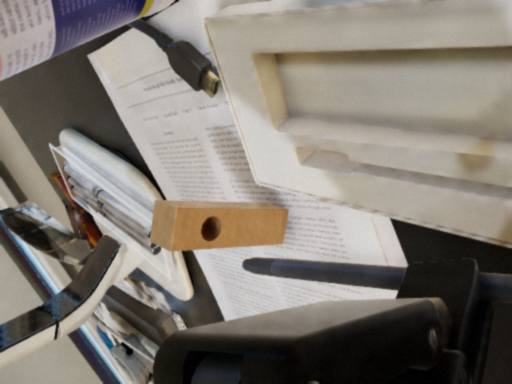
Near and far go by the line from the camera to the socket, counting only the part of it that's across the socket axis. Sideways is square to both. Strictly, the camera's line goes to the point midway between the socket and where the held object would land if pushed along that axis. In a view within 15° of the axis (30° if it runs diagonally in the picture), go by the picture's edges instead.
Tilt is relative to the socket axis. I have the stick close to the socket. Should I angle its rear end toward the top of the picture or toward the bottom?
Bottom
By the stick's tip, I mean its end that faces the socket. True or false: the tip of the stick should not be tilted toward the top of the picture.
False
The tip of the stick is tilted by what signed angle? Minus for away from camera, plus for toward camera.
-7°
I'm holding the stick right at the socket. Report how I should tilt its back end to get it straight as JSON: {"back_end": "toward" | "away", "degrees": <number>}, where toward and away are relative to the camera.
{"back_end": "away", "degrees": 7}
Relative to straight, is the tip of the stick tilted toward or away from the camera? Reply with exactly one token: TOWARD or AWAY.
AWAY
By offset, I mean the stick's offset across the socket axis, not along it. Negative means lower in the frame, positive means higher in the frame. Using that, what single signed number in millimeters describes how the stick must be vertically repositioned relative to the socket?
+10 mm
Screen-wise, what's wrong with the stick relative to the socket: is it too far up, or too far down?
It's too far down on the screen.
